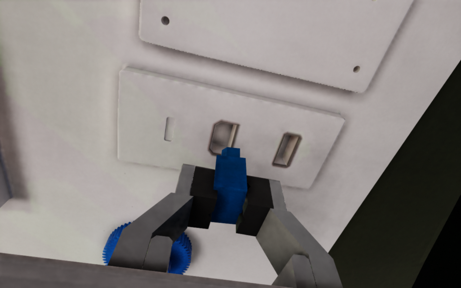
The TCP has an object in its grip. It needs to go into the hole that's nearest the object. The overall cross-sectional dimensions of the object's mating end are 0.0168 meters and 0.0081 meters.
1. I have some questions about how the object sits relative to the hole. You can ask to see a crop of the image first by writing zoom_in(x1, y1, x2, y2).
zoom_in(140, 80, 290, 230)
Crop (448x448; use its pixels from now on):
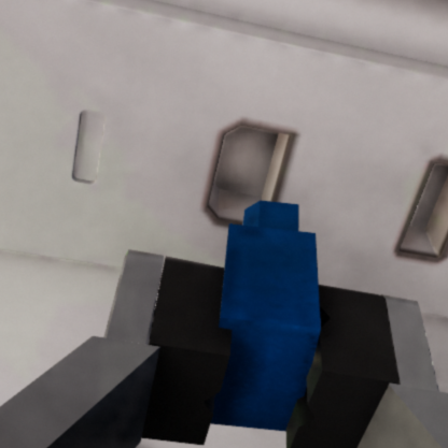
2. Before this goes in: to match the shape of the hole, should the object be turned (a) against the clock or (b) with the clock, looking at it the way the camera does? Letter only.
b
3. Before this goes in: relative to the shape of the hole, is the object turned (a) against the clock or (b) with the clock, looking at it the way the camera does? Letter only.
a
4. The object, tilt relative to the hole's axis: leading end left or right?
Right
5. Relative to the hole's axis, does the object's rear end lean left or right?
Left
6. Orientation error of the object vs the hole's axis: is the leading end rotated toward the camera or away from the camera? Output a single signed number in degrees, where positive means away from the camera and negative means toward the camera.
-6
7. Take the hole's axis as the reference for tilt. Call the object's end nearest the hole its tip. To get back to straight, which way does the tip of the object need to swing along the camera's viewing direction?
Away from the camera
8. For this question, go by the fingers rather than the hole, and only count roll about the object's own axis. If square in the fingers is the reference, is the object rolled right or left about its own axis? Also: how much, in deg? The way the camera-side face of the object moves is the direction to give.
Left, 5°
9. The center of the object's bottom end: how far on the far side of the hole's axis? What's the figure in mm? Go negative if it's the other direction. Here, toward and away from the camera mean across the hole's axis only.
-0.4
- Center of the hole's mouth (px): (246, 178)
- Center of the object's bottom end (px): (265, 243)
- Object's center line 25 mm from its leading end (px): (260, 372)
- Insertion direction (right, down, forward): [-0.07, -0.51, 0.86]
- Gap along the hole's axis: 21.8 mm
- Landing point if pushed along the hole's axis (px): (257, 174)
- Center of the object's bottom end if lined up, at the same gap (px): (252, 246)
